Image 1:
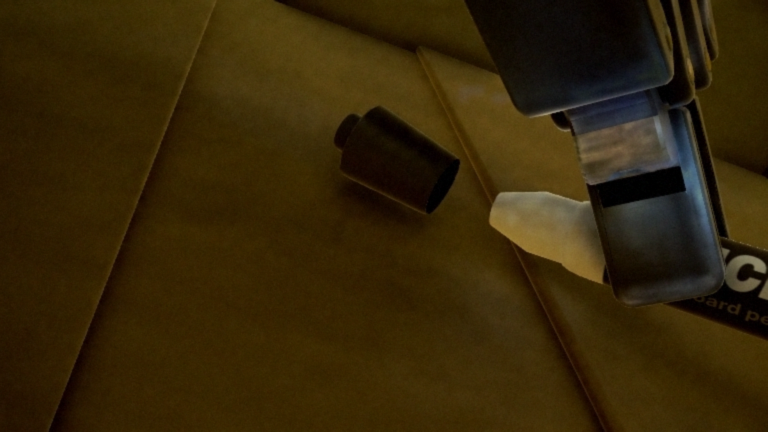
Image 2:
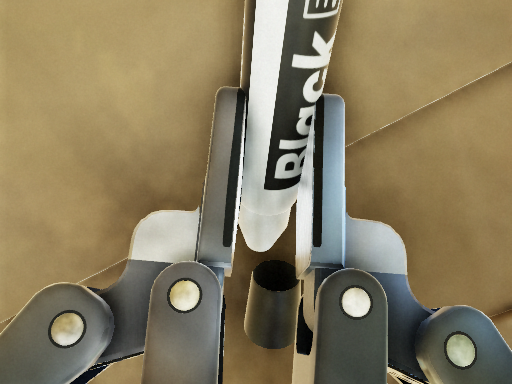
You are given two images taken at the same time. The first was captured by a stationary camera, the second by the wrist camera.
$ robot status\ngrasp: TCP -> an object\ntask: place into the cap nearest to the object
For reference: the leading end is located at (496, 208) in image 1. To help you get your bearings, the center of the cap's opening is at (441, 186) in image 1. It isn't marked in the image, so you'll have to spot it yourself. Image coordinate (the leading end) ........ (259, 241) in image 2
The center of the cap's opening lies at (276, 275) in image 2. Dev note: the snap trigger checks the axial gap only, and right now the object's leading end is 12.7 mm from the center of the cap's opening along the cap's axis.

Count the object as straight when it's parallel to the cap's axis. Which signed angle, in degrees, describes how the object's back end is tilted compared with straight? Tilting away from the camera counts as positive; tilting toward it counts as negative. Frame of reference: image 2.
-13°
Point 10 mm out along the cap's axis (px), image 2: (278, 249)

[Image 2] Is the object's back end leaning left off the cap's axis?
No

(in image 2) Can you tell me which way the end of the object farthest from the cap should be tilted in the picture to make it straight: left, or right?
Left
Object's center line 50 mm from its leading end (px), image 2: (280, 90)
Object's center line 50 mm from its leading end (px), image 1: (716, 279)
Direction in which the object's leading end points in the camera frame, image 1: [-0.87, -0.30, 0.40]
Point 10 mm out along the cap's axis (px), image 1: (478, 207)
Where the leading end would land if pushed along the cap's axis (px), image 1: (450, 182)

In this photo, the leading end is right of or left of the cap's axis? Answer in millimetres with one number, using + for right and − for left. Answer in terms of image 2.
-5.9

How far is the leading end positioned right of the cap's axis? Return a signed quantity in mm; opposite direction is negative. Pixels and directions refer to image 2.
-5.9
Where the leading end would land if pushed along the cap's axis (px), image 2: (257, 274)
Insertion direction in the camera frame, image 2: [-0.04, 0.87, 0.49]

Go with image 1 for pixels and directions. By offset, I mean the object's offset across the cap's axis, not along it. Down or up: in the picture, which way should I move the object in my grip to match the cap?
down

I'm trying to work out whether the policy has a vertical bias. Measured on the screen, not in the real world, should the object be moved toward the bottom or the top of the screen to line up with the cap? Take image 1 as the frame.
Bottom
